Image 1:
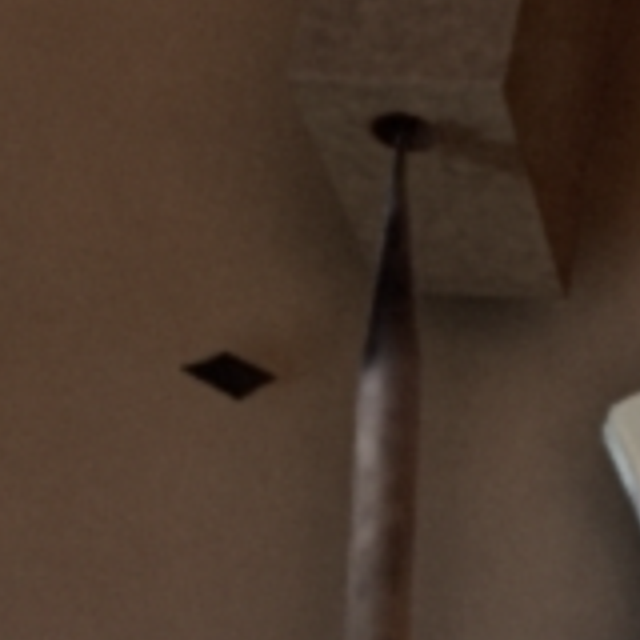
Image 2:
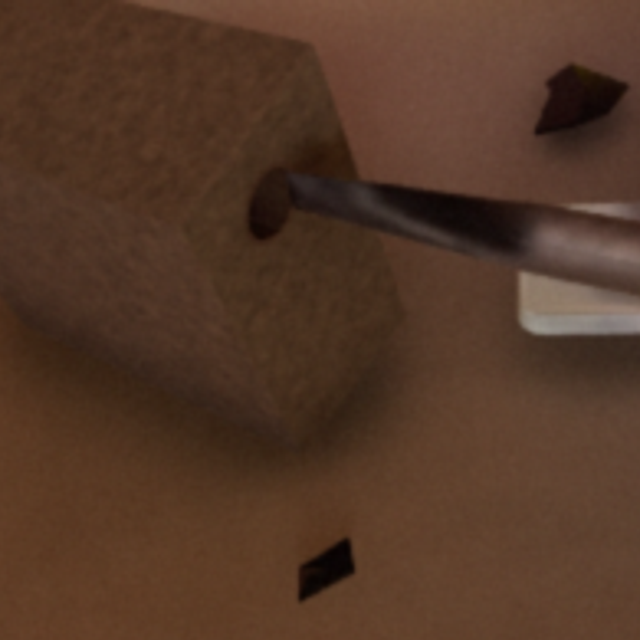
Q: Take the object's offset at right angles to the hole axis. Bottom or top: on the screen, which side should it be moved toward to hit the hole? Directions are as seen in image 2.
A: bottom
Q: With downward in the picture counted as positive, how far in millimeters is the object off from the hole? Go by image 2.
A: -1.4 mm
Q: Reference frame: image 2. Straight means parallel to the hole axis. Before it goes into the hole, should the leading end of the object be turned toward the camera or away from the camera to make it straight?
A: away
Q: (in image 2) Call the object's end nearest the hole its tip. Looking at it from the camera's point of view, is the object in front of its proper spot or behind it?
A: front
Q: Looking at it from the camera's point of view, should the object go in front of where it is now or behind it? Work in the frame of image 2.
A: behind
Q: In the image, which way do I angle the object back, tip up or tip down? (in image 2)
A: Tip up
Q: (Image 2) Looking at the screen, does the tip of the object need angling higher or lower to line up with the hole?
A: Higher
